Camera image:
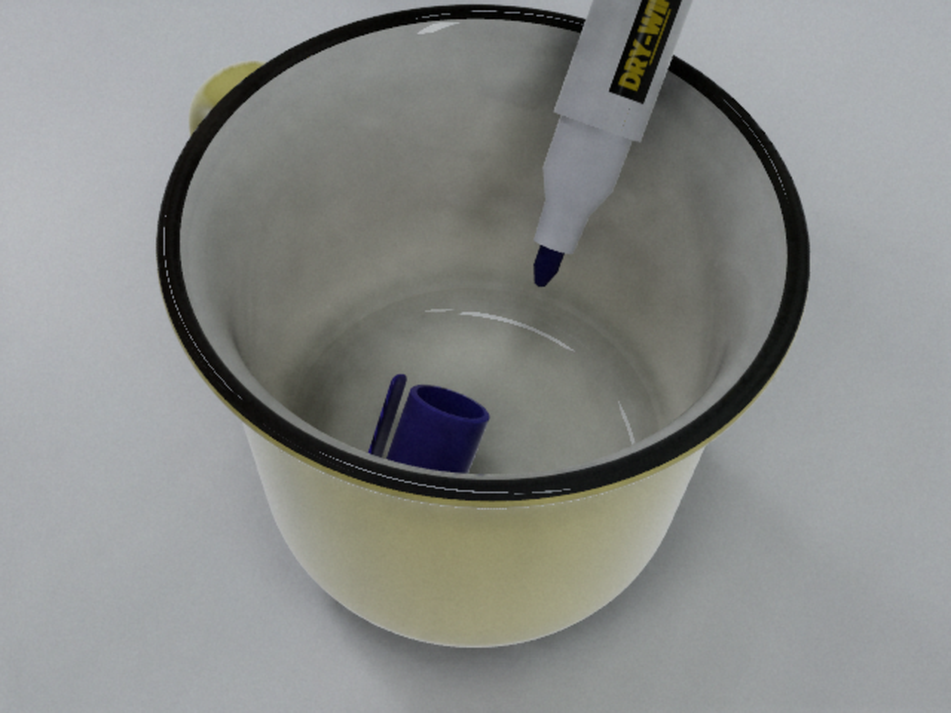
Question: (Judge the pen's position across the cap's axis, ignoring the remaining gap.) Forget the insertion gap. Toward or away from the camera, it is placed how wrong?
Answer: Too much toward the camera

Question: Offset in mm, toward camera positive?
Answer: 4.0 mm

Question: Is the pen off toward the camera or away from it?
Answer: toward

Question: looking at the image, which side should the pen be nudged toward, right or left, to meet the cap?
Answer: left

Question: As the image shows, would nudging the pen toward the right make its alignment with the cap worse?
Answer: Yes
